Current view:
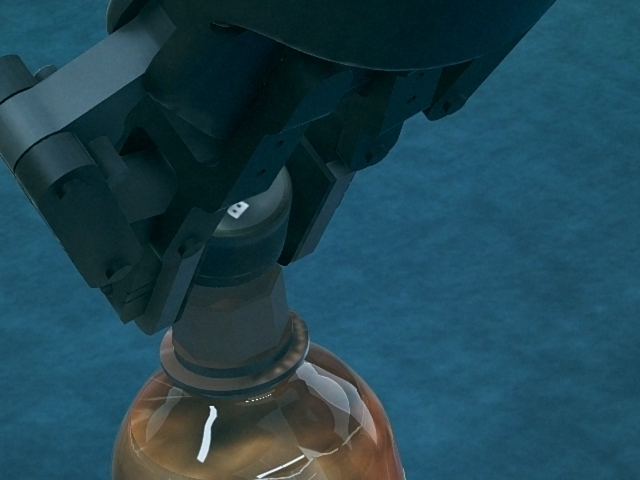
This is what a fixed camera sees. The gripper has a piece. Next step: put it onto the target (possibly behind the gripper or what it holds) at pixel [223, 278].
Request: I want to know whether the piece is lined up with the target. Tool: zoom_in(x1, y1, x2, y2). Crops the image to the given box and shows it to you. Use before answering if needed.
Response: zoom_in(40, 140, 310, 410)
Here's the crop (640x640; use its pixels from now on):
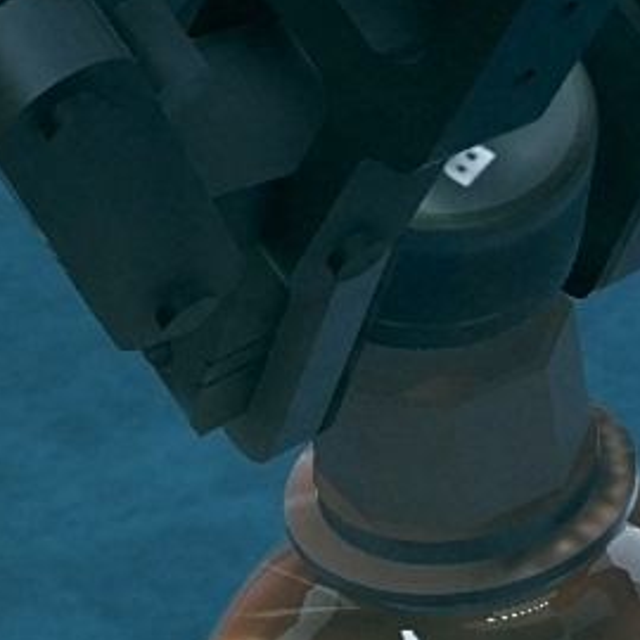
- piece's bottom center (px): [408, 214]
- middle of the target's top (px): [434, 328]
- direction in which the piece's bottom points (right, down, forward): [-0.15, 0.61, 0.78]
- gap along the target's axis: 13 mm
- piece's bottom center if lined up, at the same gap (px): [415, 212]
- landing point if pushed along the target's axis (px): [428, 330]

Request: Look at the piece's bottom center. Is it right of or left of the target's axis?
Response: left

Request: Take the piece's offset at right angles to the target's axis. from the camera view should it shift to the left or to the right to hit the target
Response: to the right

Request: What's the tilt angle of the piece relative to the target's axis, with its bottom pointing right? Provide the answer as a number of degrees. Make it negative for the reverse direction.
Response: -12

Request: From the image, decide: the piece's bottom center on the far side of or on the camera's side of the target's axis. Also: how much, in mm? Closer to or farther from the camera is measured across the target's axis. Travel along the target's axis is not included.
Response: 0 mm

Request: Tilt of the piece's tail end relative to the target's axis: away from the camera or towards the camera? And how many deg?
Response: 19° towards

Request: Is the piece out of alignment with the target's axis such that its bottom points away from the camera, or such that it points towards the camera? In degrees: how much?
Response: 19° away
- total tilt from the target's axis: 22°
